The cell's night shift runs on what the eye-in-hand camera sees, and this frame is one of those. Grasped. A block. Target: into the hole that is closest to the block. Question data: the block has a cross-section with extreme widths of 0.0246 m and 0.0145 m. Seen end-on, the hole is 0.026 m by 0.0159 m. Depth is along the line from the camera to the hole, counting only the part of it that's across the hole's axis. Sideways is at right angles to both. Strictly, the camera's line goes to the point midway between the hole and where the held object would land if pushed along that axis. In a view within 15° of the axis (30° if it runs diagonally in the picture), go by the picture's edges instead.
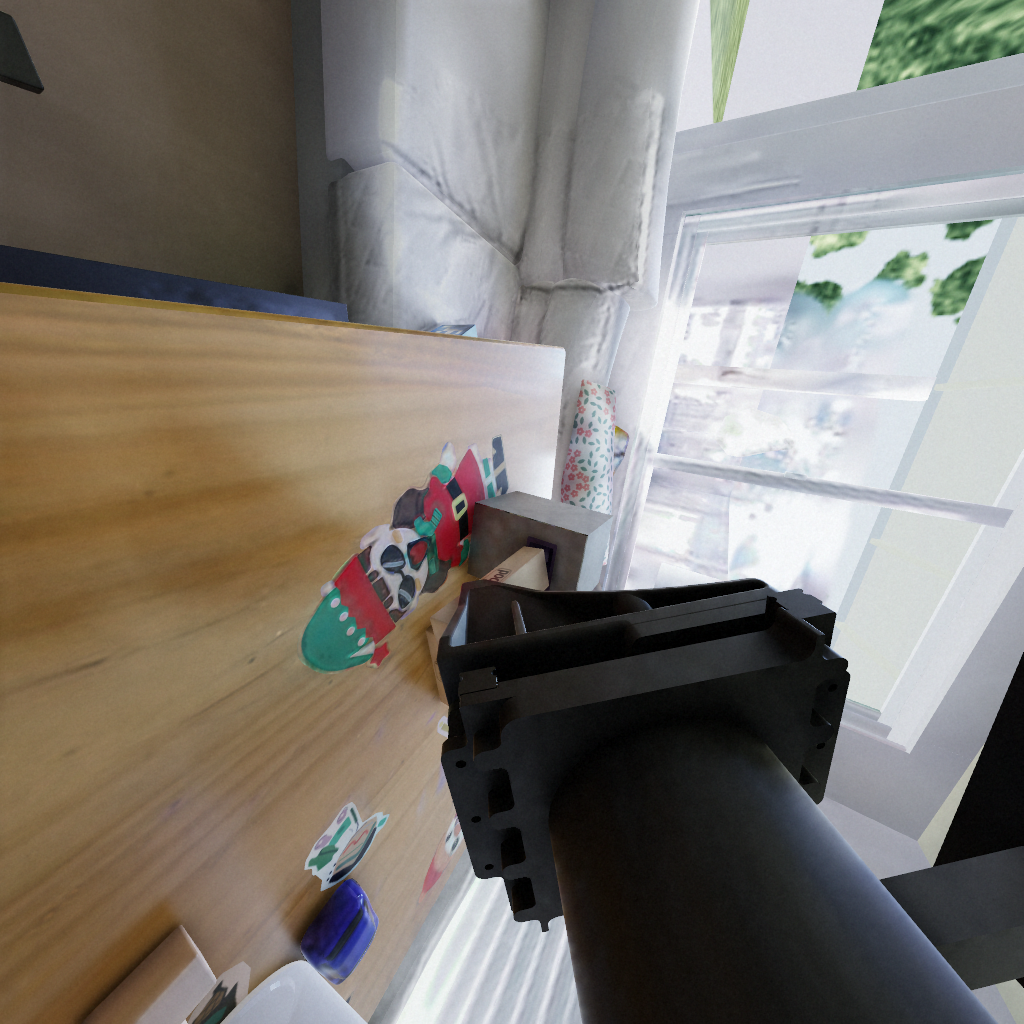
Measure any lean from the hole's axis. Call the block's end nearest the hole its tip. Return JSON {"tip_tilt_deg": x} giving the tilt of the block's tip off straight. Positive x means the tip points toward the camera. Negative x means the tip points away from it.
{"tip_tilt_deg": 12}
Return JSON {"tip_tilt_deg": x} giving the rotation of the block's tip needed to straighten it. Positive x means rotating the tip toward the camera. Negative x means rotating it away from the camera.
{"tip_tilt_deg": -12}
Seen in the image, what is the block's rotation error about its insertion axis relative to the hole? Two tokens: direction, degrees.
anticlockwise 13
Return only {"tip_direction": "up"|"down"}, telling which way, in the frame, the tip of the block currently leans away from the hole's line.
{"tip_direction": "up"}
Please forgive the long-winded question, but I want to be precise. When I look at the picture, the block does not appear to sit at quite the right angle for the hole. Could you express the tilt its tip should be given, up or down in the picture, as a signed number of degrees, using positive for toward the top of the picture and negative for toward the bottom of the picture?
-4°
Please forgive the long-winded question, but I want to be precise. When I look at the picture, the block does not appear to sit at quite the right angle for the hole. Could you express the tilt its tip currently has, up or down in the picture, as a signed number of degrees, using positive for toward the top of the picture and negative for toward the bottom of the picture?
+4°
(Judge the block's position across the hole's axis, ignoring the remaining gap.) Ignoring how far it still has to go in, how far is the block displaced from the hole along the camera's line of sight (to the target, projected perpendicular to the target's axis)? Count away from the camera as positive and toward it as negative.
-2.0 mm
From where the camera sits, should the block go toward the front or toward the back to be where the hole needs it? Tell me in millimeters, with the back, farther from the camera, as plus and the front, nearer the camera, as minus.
+2.0 mm
